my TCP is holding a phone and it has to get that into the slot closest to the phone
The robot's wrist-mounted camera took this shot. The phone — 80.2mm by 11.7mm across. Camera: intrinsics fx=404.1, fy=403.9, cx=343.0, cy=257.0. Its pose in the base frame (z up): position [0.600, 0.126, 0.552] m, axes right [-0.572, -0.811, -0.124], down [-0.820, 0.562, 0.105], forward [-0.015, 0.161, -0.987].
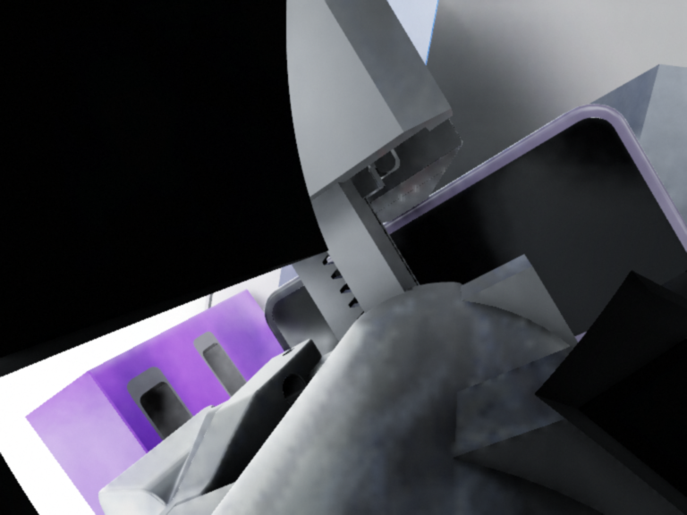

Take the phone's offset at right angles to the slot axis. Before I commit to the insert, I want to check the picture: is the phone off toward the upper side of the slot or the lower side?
It's off toward the upper side in the picture.

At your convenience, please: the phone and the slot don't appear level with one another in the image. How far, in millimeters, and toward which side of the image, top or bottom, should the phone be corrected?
Toward the bottom, 7.7 mm

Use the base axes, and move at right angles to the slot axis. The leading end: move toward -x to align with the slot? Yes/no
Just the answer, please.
Yes

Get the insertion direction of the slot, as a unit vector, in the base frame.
[0.00, 1.00, 0.00]

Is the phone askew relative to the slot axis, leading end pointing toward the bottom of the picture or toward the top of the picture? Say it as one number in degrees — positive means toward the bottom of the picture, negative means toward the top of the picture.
-5

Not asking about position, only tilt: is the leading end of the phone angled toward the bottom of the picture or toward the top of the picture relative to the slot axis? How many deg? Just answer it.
5° up

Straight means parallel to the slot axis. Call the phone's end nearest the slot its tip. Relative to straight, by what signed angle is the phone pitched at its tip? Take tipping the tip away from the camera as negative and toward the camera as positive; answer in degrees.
-7°

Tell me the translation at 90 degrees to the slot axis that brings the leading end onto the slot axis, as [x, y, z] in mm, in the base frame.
[-7.6, 0.0, 1.5]
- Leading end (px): (301, 371)
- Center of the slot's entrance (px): (259, 418)
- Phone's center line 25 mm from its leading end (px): (344, 349)
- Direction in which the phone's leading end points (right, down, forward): [-0.82, 0.49, 0.30]
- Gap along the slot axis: 31.2 mm
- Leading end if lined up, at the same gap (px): (310, 385)
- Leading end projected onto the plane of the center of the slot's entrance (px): (251, 404)
